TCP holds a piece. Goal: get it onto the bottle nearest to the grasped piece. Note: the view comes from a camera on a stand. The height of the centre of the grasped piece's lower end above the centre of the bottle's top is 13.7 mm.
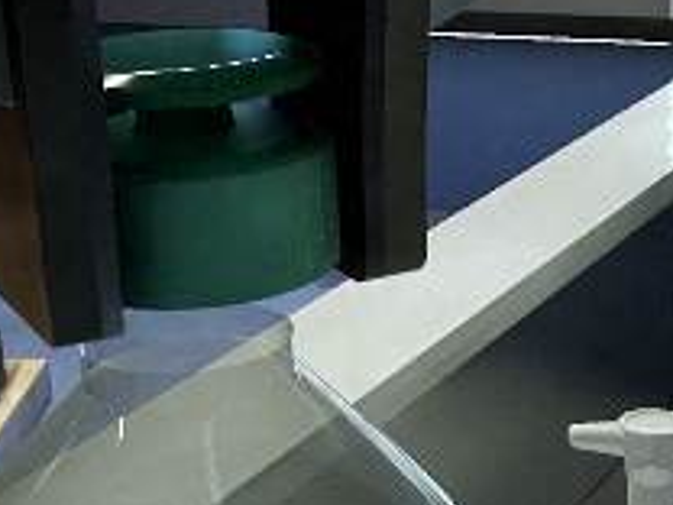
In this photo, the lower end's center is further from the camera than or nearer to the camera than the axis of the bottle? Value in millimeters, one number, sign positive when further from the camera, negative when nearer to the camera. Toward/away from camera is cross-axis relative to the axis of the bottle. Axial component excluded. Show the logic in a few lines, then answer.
Lower end at (196, 262), bottle at (189, 372)
Gap along the axis ≈ 13.7 mm
Pushed straight on, it lands at (207, 388)
Its miss has a component of 17.3 px nearer to the camera
Scale that way ≈ 3.29 px/mm
Offset = 17.3 / 3.29 = 5.3 mm
Answer: -5.3
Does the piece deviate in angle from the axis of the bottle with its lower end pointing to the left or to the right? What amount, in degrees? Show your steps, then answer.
Lower end at (196, 262)
20 mm back along its center line: (179, 65)
If it were straight, that would be at (178, 64)
The difference has a component of 0.5 px to the right
At about 10.27 px/mm, that's 0.5 / 10.27 = 0.0 mm
Its upper end leans asin(0.0 / 20) = 0° that way
Answer: 0°
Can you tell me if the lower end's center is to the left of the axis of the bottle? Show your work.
Lower end at (196, 262), bottle at (189, 372)
Gap along the axis ≈ 13.7 mm
Pushed straight on, it lands at (207, 388)
Its miss has a component of 16.5 px to the right
Scale that way ≈ 9.31 px/mm
Offset = 16.5 / 9.31 = 1.8 mm
Answer: no
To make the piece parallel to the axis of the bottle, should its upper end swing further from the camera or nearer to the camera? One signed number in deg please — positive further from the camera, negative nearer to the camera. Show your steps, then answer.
If it were straight, the piece would be seen about 73° from end-on
It's seen about 73° from end-on
Its upper end leans 73 - 73 = 0°
Answer: 0
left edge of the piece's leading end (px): (51, 274)
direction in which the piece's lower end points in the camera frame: [0.05, 0.89, 0.45]
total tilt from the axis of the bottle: 1°
